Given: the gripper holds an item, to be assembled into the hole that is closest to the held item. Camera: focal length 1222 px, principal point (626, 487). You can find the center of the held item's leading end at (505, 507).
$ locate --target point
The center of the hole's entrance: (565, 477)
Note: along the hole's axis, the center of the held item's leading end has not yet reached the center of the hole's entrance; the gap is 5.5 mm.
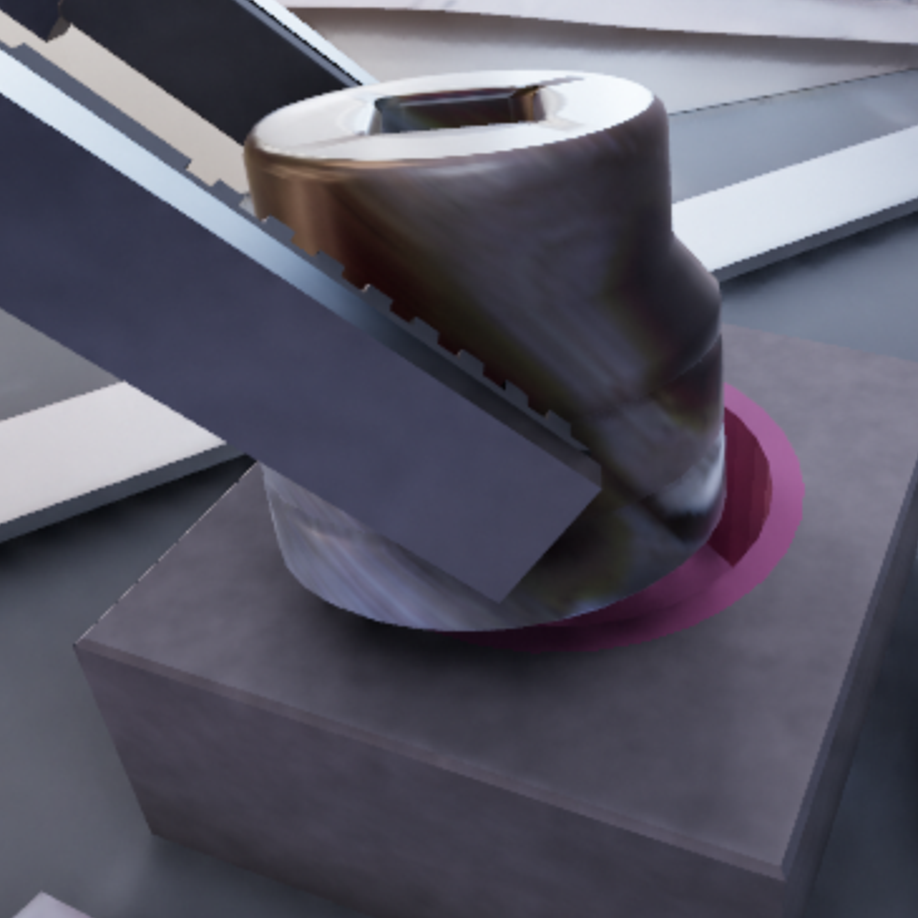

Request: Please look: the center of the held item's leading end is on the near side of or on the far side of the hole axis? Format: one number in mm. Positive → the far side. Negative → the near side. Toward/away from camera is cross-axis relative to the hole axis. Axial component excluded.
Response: -10.9
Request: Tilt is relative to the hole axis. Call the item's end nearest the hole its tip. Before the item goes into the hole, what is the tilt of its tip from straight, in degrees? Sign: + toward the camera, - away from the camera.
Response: +11°
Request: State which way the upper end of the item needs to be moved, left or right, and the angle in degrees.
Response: Right, 2 degrees
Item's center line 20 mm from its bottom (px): (481, 314)
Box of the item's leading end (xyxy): [282, 411, 724, 637]
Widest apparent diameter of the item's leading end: 446 px
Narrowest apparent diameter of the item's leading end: 221 px
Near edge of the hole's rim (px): (578, 626)
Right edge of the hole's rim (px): (769, 464)
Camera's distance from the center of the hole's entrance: 13.2 cm
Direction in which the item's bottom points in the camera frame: [0.06, 0.87, 0.49]
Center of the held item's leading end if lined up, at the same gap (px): (563, 436)
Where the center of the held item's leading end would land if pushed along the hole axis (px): (508, 548)
